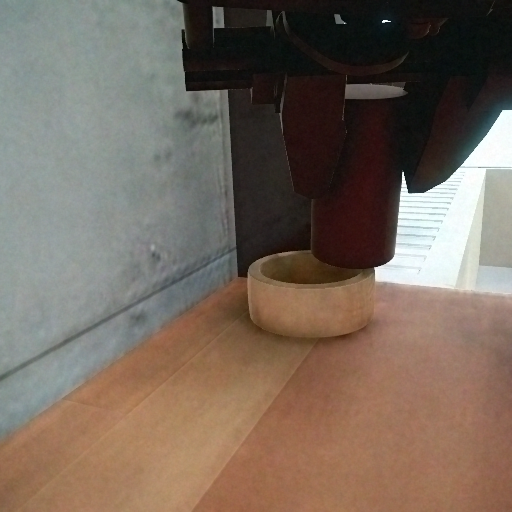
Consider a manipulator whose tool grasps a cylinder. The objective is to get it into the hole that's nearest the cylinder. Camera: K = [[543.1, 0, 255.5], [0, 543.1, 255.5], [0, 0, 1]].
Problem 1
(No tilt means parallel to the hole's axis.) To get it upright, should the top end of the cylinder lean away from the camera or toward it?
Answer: away

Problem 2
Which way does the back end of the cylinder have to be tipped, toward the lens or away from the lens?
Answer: Away from the lens

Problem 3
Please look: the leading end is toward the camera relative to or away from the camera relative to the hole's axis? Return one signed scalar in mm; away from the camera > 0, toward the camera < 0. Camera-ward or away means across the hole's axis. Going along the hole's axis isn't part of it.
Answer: 6

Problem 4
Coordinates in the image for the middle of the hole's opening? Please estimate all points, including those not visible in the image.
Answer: (310, 266)

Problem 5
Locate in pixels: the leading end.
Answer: (352, 251)

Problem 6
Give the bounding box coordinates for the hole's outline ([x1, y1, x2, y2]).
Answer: [259, 252, 362, 283]

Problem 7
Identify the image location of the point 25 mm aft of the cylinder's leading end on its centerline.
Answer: (356, 177)

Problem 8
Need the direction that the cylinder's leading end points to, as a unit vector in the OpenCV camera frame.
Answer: [0.03, 0.90, 0.43]

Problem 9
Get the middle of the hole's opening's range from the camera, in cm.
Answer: 17.6 cm

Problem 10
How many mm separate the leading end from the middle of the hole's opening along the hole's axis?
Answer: 4 mm

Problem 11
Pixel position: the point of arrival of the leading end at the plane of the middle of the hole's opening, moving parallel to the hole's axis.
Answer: (352, 261)

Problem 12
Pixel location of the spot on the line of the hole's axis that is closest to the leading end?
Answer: (310, 256)
